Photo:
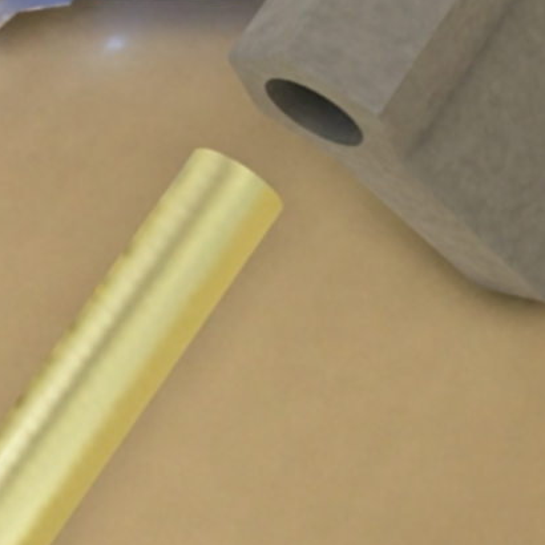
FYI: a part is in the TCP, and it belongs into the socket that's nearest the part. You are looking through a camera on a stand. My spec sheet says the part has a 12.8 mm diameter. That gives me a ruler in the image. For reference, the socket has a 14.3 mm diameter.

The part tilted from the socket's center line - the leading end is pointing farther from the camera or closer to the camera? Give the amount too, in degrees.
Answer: farther, 1°
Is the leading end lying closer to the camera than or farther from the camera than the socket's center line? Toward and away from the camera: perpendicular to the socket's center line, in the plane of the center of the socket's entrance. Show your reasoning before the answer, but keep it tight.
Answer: Leading end at (237, 180), socket at (313, 112)
Gap along the axis ≈ 14.1 mm
Pushed straight in, it lands at (299, 89)
Its miss has a component of 12.1 px closer to the camera
Scale that way ≈ 2.67 px/mm
Offset = 12.1 / 2.67 = 4.5 mm
Final answer: closer
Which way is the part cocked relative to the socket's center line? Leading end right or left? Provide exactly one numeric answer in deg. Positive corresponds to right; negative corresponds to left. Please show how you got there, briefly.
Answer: Leading end at (237, 180)
30 mm back along its center line: (98, 378)
If it were straight, that would be at (100, 380)
The difference has a component of 3.0 px left
At about 8.47 px/mm, that's 3.0 / 8.47 = 0.4 mm
Its back end leans asin(0.4 / 30) = 1° that way, so its leading end points right
Final answer: 1
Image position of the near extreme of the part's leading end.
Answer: (246, 167)
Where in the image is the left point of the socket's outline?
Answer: (265, 82)
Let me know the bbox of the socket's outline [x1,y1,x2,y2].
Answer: [264, 78, 363, 146]
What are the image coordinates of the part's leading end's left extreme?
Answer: (194, 151)
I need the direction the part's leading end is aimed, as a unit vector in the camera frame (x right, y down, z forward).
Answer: [0.59, -0.79, 0.17]
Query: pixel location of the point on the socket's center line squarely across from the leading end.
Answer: (253, 201)
